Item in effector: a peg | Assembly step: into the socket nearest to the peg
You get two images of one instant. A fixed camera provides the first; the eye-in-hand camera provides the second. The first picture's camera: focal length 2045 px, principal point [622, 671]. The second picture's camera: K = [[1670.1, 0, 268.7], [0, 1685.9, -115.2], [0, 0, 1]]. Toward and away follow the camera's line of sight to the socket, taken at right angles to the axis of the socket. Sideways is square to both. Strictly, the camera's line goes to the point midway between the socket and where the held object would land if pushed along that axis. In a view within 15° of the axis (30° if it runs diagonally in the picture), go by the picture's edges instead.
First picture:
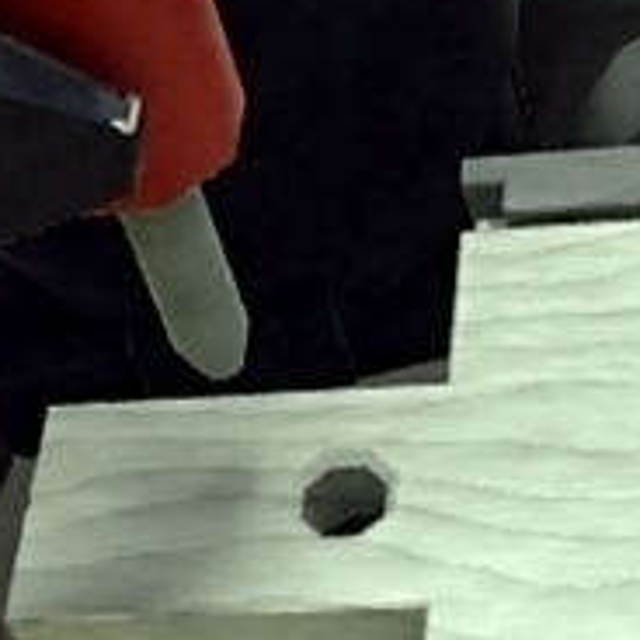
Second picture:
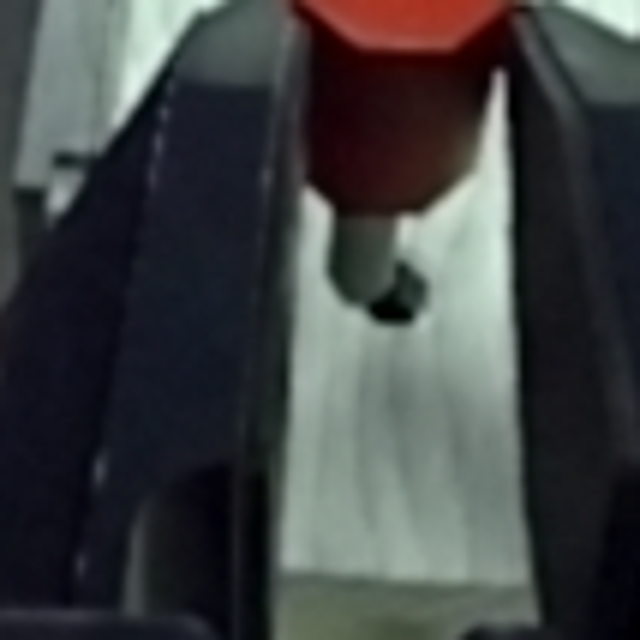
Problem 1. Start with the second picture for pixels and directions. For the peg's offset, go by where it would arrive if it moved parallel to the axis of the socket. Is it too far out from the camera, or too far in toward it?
Too far in toward the camera, 8.5 mm.
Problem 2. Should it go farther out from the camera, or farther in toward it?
Farther out from the camera, 8.5 mm.
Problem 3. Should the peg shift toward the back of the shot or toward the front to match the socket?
Toward the back
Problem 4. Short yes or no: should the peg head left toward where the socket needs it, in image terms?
No
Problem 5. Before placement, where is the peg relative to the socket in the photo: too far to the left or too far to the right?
It's too far to the left.
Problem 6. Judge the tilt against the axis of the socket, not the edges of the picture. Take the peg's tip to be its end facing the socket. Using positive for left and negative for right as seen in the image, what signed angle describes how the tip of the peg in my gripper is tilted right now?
-4°
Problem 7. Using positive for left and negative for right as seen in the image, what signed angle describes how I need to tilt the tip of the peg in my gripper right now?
4°
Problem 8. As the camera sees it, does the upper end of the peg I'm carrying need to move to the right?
Yes
